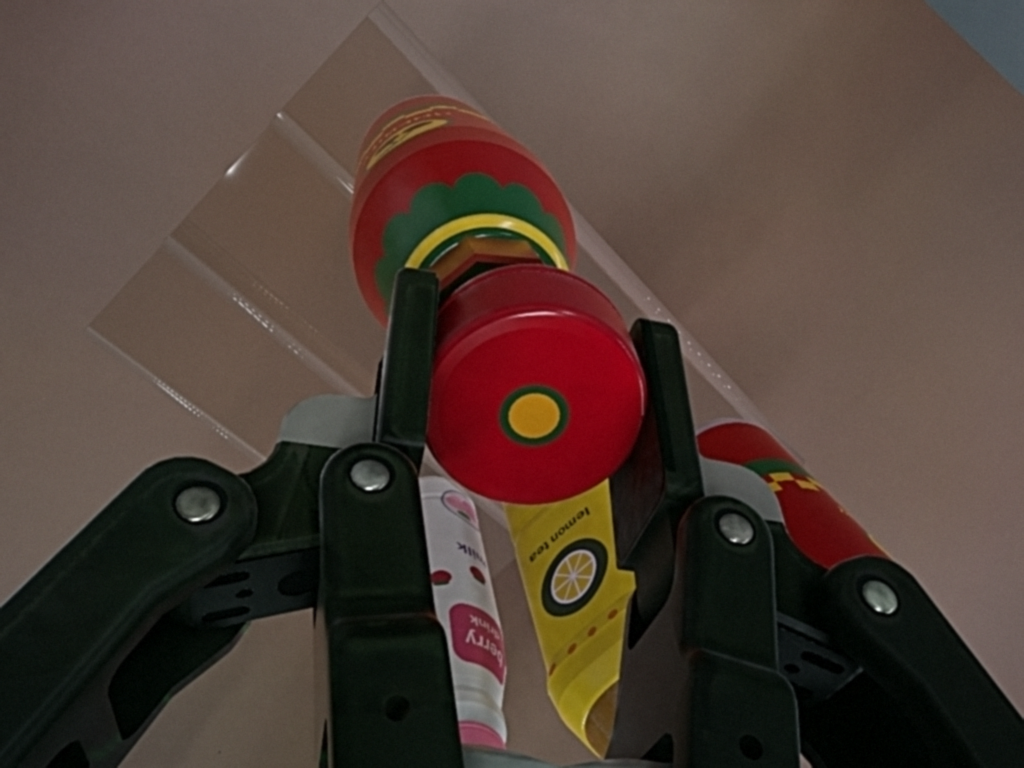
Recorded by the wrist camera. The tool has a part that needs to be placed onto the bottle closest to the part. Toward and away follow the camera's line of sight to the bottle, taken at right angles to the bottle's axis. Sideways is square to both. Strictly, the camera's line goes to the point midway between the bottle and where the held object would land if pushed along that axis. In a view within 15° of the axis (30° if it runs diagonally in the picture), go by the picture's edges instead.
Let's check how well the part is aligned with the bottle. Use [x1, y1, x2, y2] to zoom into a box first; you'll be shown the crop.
[320, 200, 700, 580]
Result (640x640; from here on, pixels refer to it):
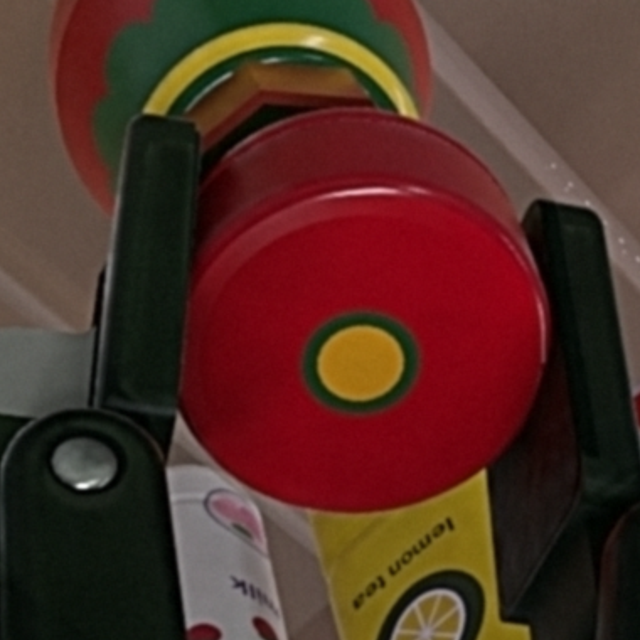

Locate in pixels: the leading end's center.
[346, 271]

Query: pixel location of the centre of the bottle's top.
[300, 221]

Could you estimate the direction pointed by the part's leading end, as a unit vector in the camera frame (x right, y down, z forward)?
[-0.05, -0.46, 0.88]

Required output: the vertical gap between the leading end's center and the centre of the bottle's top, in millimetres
12

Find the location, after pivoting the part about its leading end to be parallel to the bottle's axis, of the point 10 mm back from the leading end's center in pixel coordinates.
[364, 309]

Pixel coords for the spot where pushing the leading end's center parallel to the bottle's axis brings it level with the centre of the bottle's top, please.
[328, 232]

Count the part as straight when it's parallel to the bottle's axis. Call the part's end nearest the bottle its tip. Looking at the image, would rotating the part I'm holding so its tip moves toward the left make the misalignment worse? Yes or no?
No

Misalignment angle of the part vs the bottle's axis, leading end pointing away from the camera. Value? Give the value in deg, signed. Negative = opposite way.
-2

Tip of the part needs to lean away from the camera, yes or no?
Yes

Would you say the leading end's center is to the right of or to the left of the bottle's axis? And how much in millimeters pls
2 mm right

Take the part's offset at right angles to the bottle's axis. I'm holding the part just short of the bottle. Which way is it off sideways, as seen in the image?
Right.

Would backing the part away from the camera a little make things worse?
Yes

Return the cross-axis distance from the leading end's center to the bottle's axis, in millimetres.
4
